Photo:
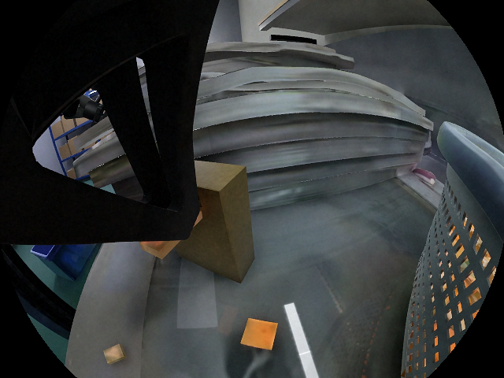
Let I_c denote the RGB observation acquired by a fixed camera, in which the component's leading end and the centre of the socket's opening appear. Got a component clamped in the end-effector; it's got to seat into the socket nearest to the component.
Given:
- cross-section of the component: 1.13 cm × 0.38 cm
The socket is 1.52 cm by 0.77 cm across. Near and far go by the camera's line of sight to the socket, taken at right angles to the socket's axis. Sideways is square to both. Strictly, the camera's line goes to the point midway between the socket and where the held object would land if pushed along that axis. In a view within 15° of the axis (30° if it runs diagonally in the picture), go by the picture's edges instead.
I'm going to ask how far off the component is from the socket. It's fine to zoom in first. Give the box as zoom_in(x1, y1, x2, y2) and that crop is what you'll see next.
zoom_in(120, 150, 230, 260)
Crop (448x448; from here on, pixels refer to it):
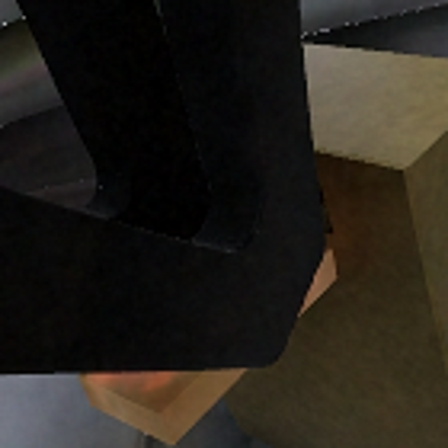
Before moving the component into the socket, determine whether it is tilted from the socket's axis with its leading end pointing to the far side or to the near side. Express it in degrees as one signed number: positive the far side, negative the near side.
10.6
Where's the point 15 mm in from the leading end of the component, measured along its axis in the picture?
(211,328)
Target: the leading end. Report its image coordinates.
(293,254)
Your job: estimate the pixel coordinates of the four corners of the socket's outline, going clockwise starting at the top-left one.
(221,153), (318,176), (334,235), (239,207)
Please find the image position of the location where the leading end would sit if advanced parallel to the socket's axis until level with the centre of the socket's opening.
(305,243)
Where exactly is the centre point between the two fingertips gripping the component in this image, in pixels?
(242,291)
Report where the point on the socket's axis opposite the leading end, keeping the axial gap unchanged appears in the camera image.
(262,204)
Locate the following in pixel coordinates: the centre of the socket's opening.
(275,193)
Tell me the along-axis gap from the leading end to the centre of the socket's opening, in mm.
2.2
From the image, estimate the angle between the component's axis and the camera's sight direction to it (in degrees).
48.9
